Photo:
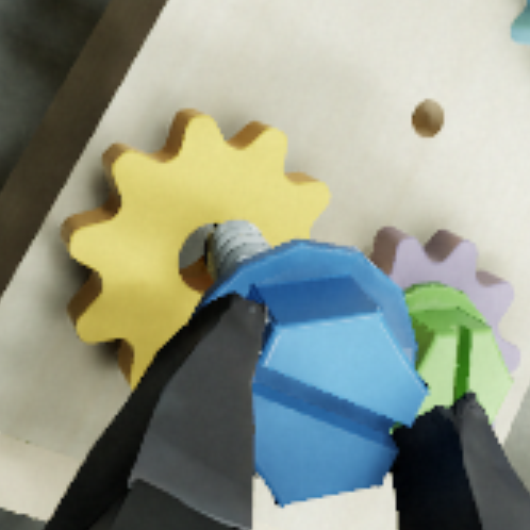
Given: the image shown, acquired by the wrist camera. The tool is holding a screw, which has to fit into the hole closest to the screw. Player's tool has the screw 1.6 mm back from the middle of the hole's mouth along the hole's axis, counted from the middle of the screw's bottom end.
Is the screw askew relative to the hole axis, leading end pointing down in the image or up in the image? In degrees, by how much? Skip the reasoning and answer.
Up, 2.5°
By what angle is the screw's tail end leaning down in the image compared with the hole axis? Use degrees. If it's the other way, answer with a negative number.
+2.5
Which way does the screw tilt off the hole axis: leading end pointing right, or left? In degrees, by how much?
Right, 9.2°
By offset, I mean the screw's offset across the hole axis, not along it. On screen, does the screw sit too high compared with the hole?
Yes
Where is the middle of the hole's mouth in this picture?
(211, 258)
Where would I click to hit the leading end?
(230, 247)
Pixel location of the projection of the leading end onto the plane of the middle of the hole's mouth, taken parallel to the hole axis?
(227, 245)
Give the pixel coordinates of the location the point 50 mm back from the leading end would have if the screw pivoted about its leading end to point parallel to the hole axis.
(367, 357)
